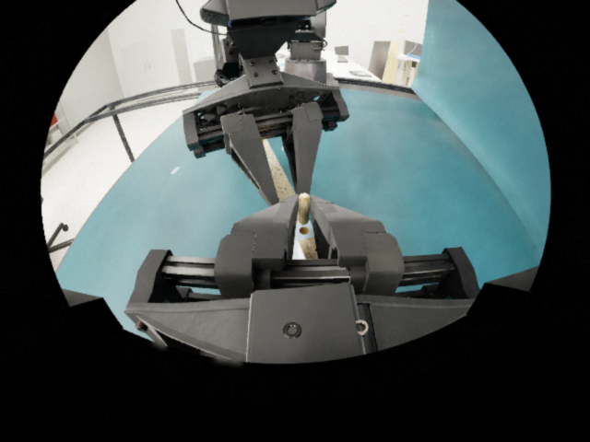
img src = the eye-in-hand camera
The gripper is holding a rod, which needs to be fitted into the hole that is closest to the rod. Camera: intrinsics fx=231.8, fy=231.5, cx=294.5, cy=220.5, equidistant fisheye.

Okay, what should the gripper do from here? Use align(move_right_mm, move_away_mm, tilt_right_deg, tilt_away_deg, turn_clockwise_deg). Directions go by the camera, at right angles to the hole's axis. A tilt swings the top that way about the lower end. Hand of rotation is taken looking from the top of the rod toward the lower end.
align(0.6, -0.7, 0, -7, 0)

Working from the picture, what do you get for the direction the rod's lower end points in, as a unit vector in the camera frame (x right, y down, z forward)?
[0.00, 0.76, 0.65]

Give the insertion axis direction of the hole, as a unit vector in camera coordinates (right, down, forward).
[0.01, 0.67, 0.74]

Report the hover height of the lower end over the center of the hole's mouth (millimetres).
9.7

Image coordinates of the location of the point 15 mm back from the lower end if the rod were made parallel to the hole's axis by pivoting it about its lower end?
(304, 208)

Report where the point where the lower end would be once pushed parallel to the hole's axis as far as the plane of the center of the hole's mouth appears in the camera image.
(303, 230)
